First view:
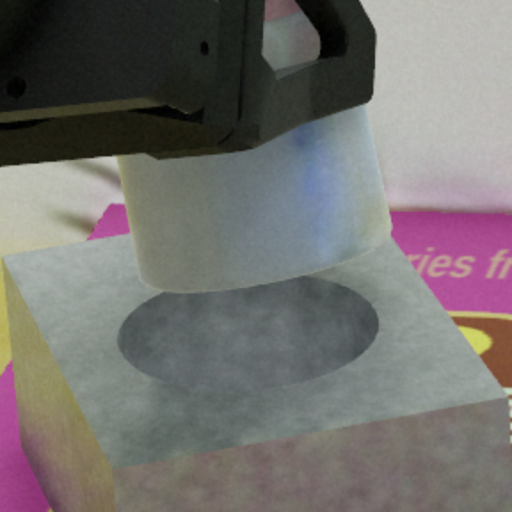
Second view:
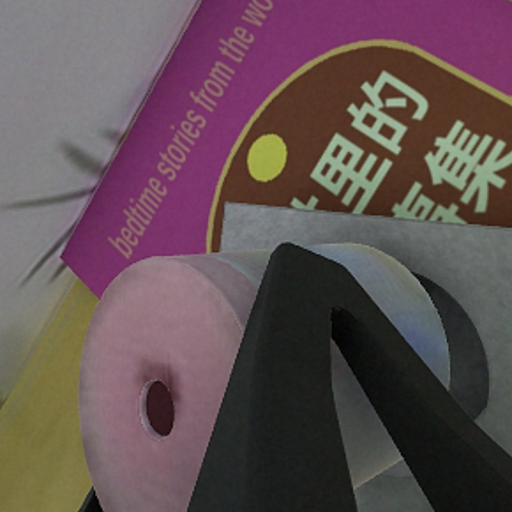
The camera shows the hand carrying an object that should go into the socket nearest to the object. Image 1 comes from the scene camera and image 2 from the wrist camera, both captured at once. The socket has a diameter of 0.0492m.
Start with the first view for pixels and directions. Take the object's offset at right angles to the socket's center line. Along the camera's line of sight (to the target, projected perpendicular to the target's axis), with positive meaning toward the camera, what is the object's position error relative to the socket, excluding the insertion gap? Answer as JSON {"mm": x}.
{"mm": -5.9}
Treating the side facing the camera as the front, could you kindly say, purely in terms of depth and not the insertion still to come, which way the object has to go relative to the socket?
Toward the front
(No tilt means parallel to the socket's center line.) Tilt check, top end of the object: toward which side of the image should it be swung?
Right
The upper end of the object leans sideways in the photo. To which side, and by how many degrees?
Left, 7°
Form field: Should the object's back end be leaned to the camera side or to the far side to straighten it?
The back end should be leaned 14° to the camera side.
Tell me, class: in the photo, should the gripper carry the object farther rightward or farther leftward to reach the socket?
It should carry it farther leftward.
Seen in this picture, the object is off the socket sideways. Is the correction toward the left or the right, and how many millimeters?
Toward the left, 4.5 mm
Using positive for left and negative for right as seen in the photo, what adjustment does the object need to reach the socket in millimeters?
+4.5 mm
